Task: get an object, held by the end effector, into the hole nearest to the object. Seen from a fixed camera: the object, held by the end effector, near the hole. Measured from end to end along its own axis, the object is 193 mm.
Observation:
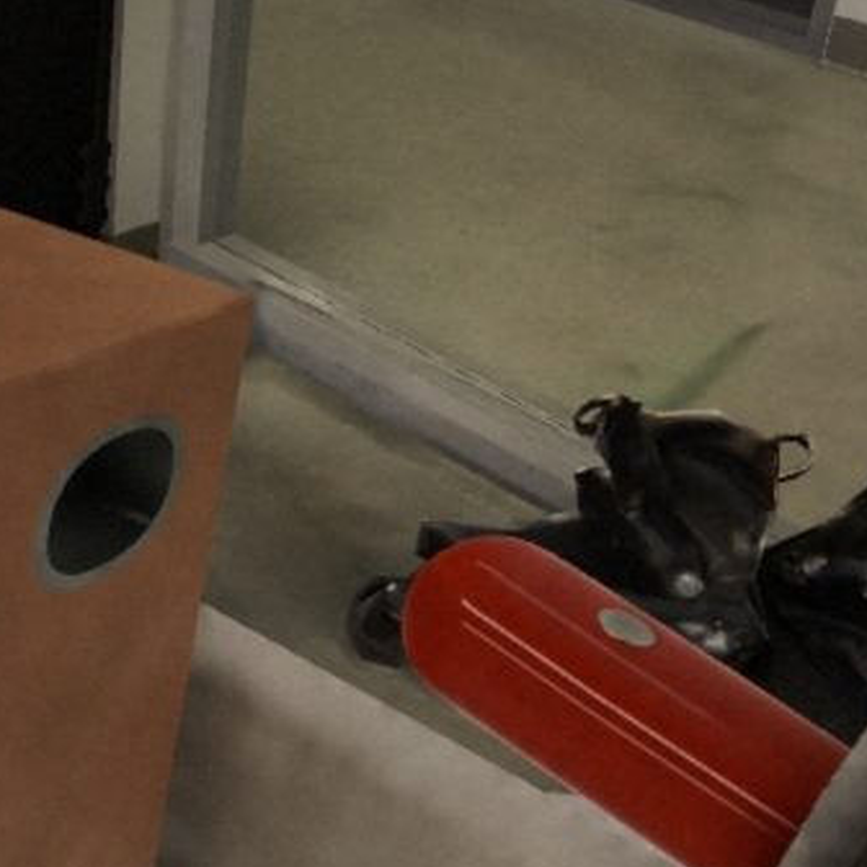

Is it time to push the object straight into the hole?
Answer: Not yet. Tilt the object's back end 11.3° up in the image and 3.4° away from the camera, pivoting on its leading end. Move the object 4 mm down in the image. Then slide it straight in.
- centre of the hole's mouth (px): (113, 500)
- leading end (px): (426, 574)
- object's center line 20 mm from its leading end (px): (633, 714)
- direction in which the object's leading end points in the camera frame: [-0.75, -0.47, 0.46]
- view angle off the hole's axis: 61.8°
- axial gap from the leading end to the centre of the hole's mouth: 29 mm
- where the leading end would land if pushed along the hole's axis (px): (131, 455)
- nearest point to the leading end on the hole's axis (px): (407, 623)
